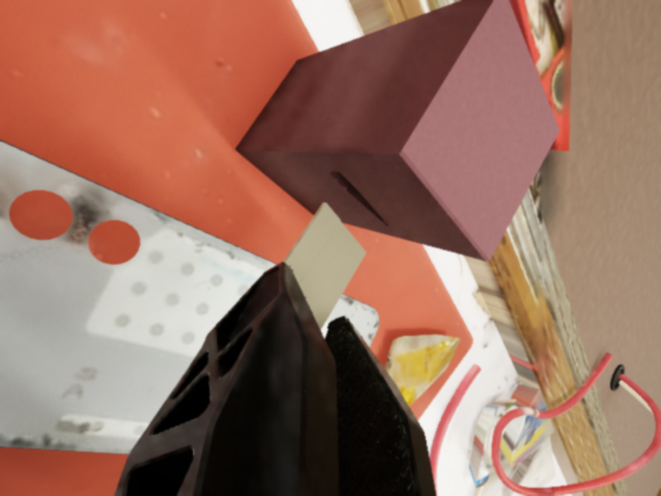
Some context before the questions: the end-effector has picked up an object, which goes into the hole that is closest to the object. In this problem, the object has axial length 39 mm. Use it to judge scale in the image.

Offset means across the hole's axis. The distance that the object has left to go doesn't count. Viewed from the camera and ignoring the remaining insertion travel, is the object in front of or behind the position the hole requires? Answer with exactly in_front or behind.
behind
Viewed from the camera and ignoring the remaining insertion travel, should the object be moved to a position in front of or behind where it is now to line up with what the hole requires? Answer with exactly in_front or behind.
in_front
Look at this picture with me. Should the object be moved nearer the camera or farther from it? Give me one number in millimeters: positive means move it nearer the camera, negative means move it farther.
+1.7 mm
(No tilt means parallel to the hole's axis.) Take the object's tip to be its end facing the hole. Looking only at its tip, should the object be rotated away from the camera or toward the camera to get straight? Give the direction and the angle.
Toward the camera, 13°
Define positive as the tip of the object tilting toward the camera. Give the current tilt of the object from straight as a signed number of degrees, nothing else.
-13
